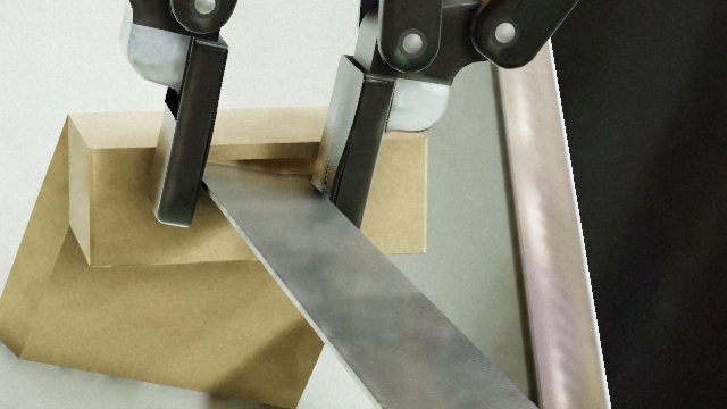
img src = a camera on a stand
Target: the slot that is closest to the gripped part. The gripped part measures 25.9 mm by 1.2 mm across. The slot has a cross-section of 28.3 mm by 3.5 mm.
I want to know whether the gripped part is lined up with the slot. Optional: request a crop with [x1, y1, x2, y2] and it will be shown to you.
[50, 0, 390, 340]
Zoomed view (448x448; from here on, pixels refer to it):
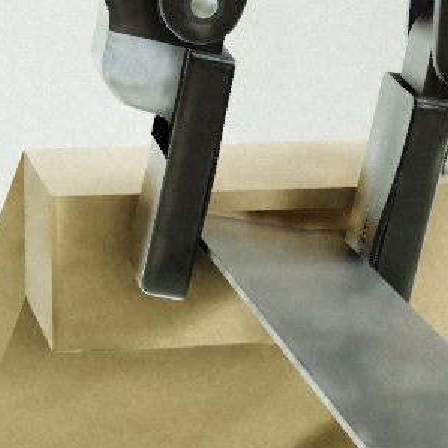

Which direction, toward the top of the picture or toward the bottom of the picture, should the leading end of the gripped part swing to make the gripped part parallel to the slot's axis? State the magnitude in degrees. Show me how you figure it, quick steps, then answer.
Leading end at (258, 225)
50 mm back along its center line: (315, 288)
If it were straight, that would be at (316, 292)
The difference has a component of 4.0 px toward the top of the picture
At about 6.83 px/mm, that's 4.0 / 6.83 = 0.6 mm
Its back end leans asin(0.6 / 50) = 1° that way, so its leading end points toward the bottom of the picture
Final answer: 1° up

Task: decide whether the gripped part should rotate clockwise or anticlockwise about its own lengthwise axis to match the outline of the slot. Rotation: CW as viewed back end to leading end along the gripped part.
anticlockwise

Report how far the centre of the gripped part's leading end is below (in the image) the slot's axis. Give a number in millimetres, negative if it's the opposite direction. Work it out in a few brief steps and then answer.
Leading end at (258, 225), slot at (294, 219)
Gap along the axis ≈ 1.1 mm
Pushed straight in, it lands at (257, 223)
Its miss has a component of 2.4 px toward the bottom of the picture
Scale that way ≈ 6.22 px/mm
Offset = 2.4 / 6.22 = 0.4 mm
Final answer: 0.4

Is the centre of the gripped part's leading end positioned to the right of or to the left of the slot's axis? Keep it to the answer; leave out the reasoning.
left

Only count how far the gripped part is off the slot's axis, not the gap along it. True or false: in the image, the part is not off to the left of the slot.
False

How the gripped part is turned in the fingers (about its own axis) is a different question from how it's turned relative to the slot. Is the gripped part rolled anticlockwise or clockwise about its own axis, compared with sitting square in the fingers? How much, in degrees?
1° anticlockwise

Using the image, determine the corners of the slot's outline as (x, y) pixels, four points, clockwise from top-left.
(205, 211), (382, 206), (382, 227), (205, 233)

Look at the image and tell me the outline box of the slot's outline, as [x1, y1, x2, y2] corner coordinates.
[205, 206, 382, 233]

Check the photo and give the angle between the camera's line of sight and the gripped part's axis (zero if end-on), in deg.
14

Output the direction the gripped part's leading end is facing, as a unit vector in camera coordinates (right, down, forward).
[-0.21, -0.19, 0.96]
